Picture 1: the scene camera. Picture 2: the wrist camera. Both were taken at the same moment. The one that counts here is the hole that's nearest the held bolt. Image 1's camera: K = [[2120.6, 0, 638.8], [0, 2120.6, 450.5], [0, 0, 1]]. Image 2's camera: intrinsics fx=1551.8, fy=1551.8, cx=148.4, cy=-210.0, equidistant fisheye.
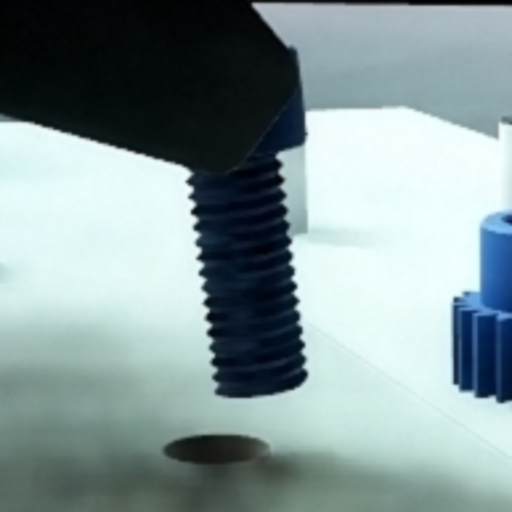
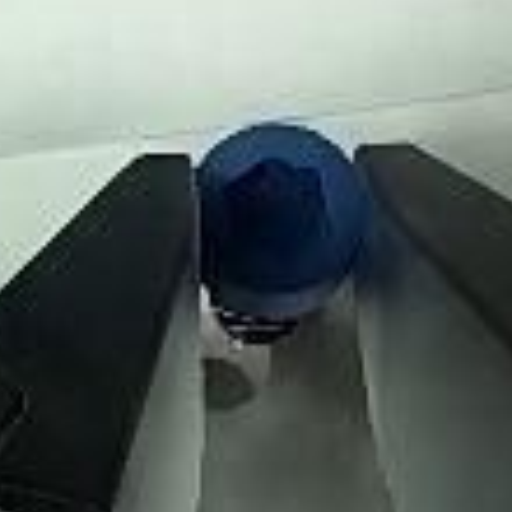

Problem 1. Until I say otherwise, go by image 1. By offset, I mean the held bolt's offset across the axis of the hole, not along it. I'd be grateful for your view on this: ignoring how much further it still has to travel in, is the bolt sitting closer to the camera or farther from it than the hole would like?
closer
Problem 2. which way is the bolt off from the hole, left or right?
right
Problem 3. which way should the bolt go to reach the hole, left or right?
left
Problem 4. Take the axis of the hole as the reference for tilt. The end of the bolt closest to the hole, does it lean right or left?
It leans right.
